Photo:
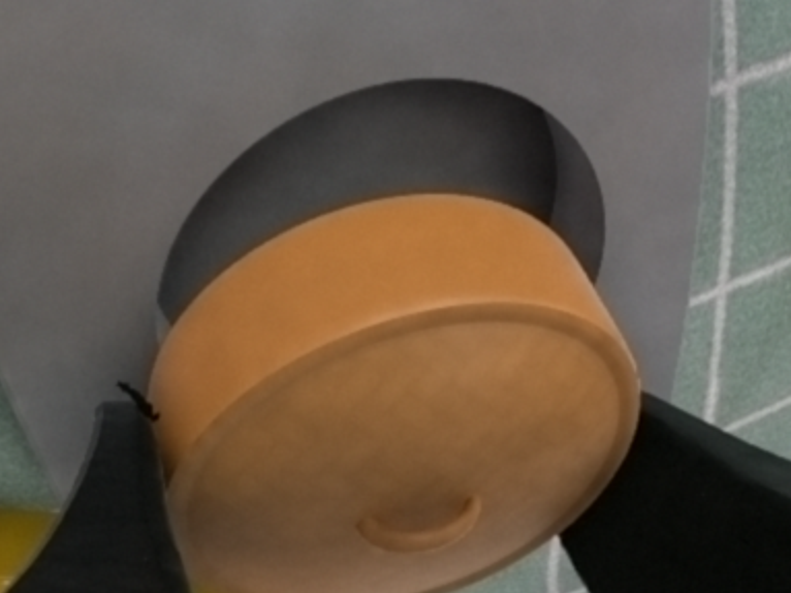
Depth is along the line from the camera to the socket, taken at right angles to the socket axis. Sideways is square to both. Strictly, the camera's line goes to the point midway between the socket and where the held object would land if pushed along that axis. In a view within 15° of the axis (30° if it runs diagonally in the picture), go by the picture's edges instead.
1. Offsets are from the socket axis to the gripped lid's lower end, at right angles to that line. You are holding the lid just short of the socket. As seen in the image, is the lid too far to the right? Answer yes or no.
No
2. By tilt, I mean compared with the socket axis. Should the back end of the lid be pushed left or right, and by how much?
Right, 2°
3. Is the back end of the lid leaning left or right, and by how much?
Left, 2°
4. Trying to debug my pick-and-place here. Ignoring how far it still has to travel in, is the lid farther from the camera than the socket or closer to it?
Farther
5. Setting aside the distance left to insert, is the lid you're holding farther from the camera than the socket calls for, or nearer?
Farther
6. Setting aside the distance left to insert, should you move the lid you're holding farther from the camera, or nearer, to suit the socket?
Nearer
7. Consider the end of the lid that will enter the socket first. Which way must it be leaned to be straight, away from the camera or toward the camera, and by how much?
Away from the camera, 3°
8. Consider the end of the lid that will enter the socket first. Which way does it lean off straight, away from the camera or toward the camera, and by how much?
Toward the camera, 3°
